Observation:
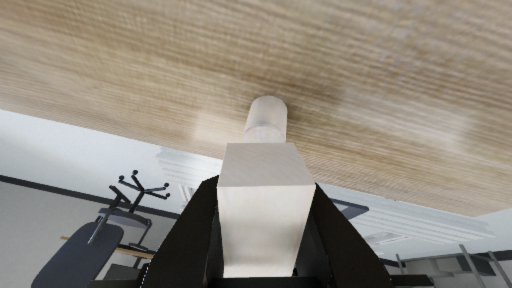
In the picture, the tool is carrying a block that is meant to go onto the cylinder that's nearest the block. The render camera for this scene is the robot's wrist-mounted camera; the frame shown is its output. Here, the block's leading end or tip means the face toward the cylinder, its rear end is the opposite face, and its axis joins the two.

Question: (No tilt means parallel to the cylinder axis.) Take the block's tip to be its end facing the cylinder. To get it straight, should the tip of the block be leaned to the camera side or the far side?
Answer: Lean it 22° to the camera side.
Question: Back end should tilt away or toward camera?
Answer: away
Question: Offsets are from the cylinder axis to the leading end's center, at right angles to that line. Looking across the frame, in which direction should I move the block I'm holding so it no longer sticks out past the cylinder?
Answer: To the left.
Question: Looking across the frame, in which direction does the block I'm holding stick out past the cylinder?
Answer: To the right.
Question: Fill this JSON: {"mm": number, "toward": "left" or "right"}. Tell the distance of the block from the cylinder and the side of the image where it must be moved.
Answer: {"mm": 1.2, "toward": "left"}
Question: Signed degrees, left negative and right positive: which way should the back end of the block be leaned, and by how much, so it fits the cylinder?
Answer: -9°
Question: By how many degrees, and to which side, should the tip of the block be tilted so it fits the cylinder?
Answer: 9° to the right
